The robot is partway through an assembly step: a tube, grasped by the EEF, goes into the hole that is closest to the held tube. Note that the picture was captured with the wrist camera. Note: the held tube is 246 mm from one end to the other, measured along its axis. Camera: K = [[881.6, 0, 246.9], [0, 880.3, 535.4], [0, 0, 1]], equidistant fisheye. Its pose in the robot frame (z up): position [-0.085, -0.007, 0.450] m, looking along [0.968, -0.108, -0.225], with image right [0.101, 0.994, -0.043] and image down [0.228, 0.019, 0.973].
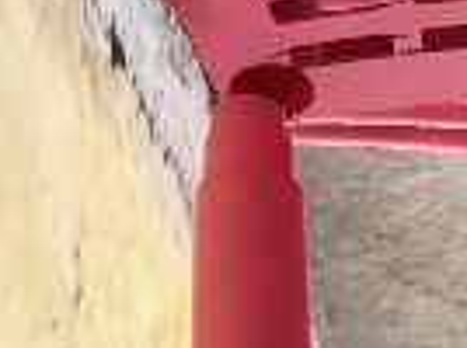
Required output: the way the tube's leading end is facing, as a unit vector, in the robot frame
[0.03, -0.06, -1.00]

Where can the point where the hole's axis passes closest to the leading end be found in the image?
[269, 124]

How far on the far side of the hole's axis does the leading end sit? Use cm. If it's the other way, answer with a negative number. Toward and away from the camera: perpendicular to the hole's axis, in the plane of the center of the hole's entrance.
-0.17

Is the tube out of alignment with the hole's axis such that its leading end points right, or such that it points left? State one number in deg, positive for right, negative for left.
-3

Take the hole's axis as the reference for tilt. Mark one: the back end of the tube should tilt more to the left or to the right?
left

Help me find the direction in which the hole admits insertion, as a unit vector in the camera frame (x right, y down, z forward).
[0.04, -0.97, 0.22]

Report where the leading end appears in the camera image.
[247, 118]

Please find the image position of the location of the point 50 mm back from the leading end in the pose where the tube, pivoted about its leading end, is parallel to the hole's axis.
[237, 299]

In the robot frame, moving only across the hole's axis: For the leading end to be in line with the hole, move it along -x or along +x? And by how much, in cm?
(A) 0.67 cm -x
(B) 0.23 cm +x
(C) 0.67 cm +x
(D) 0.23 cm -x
B

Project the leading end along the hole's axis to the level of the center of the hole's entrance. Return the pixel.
[249, 86]

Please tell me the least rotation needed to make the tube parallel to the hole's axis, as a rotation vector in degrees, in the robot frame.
[3, 2, 0]

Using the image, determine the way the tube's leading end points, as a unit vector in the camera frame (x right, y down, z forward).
[-0.01, -0.97, 0.26]

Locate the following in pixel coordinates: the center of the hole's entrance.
[271, 91]

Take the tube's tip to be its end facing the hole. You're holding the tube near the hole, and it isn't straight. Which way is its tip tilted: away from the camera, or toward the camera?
away

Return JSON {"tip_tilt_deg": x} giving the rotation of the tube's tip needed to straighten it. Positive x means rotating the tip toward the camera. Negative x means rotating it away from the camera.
{"tip_tilt_deg": 2}

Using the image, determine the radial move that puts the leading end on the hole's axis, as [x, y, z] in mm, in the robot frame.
[2.3, 5.2, 0.0]

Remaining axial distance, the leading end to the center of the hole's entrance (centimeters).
1.07 cm
